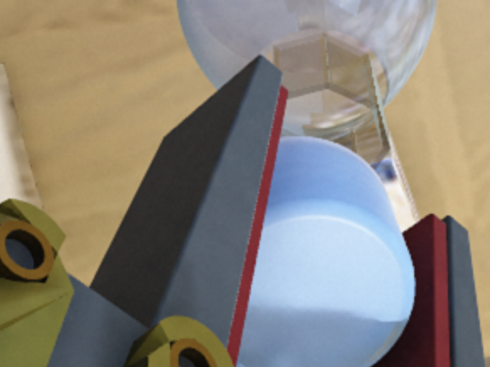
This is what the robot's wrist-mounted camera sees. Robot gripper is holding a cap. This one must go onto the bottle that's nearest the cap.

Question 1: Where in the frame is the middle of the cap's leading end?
[291, 226]
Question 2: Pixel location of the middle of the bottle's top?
[319, 143]
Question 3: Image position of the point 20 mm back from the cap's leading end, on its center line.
[306, 294]
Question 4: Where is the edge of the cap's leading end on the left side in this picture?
[190, 237]
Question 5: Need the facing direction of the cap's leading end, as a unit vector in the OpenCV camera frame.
[-0.14, -0.36, 0.92]
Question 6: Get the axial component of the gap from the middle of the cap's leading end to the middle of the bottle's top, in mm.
30.1 mm
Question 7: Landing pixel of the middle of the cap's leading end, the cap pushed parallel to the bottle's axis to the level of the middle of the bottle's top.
[287, 121]
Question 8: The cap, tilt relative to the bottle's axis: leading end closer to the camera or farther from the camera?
Farther
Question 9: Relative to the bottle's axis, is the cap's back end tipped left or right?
Right
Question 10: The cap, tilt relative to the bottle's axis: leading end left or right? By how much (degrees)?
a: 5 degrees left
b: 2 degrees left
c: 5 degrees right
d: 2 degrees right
a
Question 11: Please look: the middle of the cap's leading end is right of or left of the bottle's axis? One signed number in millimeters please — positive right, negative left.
-5.6
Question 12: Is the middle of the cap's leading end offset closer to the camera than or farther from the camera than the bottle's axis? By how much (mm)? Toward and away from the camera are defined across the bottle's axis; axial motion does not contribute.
Closer, 5.3 mm
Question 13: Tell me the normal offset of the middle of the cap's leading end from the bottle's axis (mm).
7.7 mm
